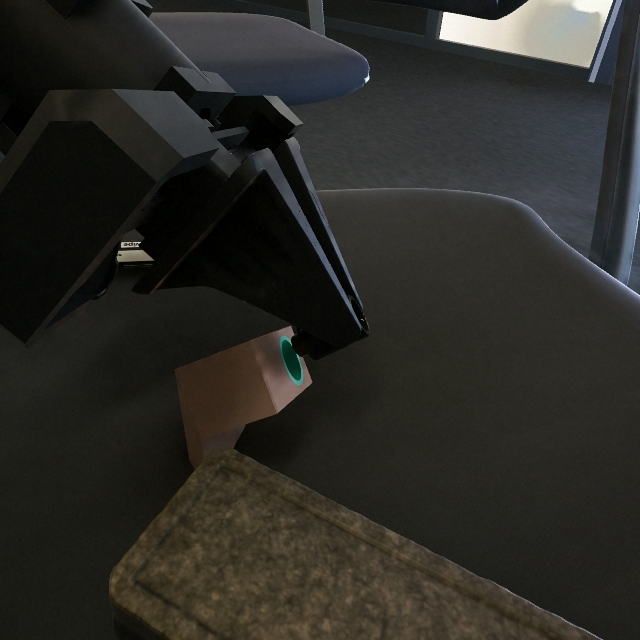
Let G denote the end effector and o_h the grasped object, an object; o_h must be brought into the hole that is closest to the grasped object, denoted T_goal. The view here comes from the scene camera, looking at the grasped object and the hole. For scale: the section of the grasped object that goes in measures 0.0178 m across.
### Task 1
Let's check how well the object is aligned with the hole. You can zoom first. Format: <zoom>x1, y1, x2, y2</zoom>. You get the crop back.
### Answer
<zoom>220, 240, 400, 420</zoom>
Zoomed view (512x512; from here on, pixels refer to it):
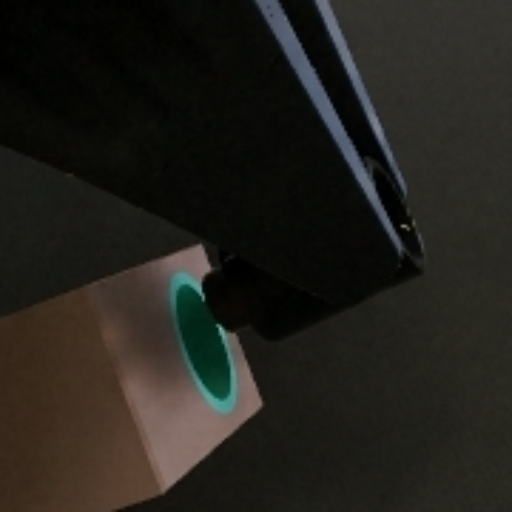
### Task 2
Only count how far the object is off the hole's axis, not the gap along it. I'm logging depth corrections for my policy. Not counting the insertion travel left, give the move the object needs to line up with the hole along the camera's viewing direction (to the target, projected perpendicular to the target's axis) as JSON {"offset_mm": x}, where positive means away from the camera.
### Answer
{"offset_mm": 9.2}
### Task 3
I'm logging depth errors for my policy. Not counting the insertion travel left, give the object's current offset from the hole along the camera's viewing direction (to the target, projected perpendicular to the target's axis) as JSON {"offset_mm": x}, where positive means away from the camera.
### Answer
{"offset_mm": -9.2}
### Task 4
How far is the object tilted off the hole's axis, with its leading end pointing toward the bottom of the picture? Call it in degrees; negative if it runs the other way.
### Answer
6
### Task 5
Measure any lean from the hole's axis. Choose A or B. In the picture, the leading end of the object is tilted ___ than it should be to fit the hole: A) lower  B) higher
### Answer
A
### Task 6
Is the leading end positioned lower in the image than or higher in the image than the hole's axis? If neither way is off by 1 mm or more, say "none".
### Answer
Higher
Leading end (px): [217, 305]
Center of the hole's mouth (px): [204, 341]
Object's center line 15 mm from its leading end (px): [307, 259]
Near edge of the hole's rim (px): [185, 349]
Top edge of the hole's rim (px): [183, 284]
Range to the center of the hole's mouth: 22.9 cm
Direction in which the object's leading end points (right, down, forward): [-0.86, 0.44, 0.26]
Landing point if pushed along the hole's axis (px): [175, 320]
